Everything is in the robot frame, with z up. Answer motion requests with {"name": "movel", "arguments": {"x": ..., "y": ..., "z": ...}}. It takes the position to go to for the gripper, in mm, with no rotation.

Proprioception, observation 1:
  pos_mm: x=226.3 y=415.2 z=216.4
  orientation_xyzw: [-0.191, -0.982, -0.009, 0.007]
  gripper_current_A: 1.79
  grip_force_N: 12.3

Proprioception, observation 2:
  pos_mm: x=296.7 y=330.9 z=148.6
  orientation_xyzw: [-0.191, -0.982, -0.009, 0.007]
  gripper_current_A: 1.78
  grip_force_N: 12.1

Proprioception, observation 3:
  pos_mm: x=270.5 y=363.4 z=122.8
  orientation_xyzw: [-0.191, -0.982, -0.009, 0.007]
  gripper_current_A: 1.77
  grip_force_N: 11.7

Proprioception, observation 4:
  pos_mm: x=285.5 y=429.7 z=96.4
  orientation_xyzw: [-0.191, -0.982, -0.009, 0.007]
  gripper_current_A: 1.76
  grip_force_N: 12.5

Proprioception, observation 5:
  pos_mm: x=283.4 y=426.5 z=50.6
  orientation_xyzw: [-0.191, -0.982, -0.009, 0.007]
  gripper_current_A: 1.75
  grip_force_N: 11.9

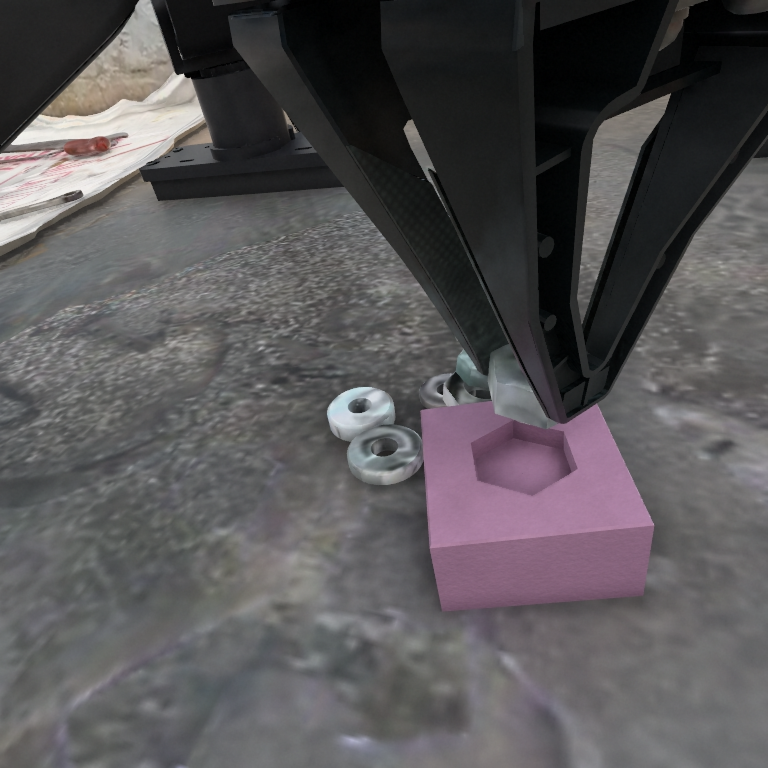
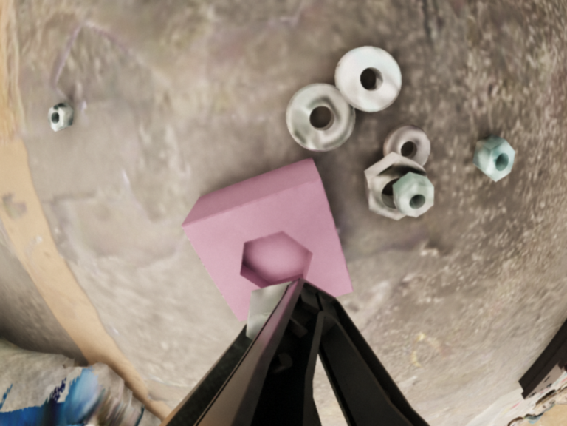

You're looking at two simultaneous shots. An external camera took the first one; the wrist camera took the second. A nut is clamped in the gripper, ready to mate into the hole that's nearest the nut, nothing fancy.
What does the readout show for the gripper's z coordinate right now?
50.6
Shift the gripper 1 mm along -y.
{"name": "movel", "arguments": {"x": 283.4, "y": 425.5, "z": 50.6}}
